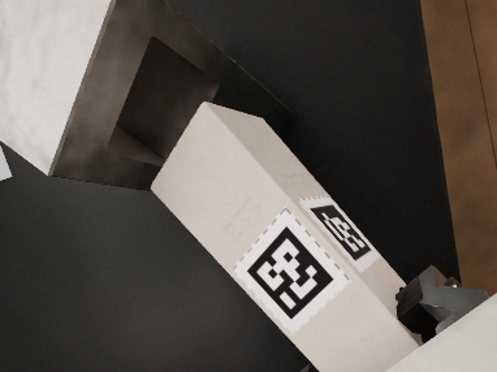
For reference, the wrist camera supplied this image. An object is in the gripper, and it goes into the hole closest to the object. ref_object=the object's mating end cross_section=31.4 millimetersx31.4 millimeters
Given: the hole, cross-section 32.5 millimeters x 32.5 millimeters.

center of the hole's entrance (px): x=167, y=114
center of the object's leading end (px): x=208, y=150
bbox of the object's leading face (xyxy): [147, 99, 262, 187]
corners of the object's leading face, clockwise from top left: x=202, y=99, x=262, y=116, x=212, y=186, x=147, y=187
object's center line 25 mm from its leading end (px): x=263, y=211
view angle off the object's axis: 64°
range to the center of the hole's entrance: 14.7 cm
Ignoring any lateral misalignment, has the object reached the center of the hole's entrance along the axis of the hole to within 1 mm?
no
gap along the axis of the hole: 0.0140 m
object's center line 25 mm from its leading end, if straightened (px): x=272, y=198
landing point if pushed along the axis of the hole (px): x=172, y=123
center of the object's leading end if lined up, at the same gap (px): x=204, y=142
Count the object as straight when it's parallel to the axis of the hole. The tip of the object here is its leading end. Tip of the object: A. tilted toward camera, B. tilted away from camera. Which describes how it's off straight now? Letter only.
A
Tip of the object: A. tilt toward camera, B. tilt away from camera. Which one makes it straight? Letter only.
B
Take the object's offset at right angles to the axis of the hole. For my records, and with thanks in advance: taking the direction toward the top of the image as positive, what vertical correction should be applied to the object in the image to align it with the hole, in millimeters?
+1.1 mm
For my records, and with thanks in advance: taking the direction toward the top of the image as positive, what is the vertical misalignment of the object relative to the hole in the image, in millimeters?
-1.1 mm
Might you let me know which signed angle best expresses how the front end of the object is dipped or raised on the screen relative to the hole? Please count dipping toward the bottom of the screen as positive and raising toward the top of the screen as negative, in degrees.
-12°
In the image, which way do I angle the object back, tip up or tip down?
Tip down
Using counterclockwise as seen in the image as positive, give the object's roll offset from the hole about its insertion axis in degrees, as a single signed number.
9
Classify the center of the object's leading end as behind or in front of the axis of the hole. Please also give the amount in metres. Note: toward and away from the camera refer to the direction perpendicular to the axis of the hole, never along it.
behind, 0.0036 m
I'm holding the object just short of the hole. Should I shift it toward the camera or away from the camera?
I should shift it toward the camera.
